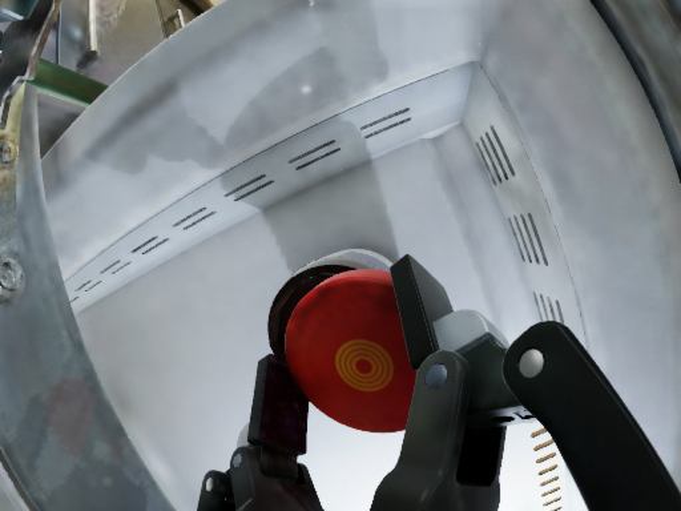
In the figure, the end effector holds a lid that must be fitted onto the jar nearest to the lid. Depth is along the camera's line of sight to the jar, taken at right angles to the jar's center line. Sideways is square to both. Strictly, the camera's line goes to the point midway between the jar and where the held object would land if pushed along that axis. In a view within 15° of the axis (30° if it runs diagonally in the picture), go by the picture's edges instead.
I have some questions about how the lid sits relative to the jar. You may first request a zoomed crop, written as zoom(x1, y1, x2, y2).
zoom(150, 101, 560, 511)
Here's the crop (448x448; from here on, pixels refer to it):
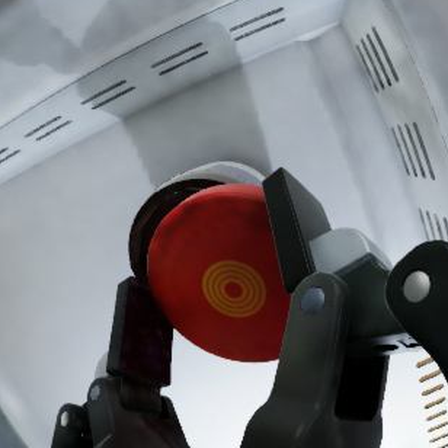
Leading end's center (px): [243, 274]
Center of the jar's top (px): [196, 261]
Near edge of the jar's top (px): [226, 195]
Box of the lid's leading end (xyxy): [159, 183, 338, 346]
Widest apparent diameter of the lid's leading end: 184 px
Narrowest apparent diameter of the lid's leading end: 157 px
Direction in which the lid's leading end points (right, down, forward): [0.36, -0.21, 0.91]
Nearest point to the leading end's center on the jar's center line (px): [187, 275]
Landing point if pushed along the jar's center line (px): [246, 259]
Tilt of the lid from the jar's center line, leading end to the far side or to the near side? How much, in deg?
12 degrees to the near side
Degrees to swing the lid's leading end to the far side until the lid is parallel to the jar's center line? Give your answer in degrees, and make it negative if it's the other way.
12
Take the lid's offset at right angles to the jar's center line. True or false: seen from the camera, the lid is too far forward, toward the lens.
True
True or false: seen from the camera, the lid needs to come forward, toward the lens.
False
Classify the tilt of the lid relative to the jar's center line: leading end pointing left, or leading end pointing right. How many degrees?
6 degrees right
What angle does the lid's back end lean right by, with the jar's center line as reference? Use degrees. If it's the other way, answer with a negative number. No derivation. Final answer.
-6
